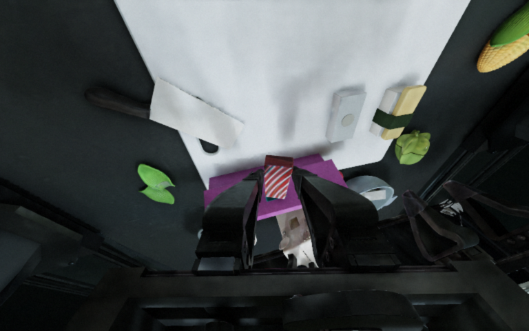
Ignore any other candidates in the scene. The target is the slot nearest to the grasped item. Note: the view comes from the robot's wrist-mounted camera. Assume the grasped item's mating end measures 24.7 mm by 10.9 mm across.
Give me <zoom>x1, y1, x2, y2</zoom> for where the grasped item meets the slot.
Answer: <zoom>220, 130, 320, 230</zoom>
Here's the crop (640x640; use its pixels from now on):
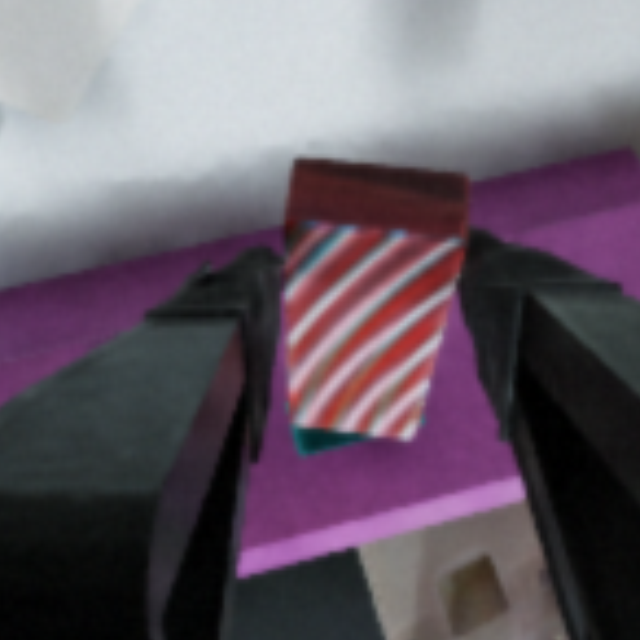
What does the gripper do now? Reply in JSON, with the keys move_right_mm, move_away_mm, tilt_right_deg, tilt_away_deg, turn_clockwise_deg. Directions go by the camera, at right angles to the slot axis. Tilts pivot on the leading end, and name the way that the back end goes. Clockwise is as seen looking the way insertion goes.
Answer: {"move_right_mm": 0.2, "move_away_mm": 5.1, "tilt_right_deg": -1, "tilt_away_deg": -1, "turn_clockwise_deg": -22}
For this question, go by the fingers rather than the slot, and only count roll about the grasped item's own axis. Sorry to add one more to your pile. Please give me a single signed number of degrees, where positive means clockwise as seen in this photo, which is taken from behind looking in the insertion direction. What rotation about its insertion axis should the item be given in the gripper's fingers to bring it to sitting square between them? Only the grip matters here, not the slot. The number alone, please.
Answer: -9
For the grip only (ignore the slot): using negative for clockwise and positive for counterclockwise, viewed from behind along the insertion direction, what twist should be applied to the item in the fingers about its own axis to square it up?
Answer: 9°
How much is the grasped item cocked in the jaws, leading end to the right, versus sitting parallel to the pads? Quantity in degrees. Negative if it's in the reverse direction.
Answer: -1
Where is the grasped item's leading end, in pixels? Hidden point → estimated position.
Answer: (353, 406)
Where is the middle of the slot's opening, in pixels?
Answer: (354, 412)
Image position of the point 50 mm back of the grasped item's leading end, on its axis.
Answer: (367, 286)
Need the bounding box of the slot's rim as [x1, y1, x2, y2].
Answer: [290, 373, 420, 453]
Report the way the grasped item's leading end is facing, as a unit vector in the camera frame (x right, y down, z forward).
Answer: [0.01, 0.53, 0.85]
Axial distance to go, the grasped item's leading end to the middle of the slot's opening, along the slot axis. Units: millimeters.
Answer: Can't tell exactly from this far: probably 10 to 33 mm. A closer look would help.
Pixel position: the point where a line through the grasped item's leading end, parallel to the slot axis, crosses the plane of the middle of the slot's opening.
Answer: (352, 435)
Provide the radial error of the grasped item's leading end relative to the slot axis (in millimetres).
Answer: 5.1 mm
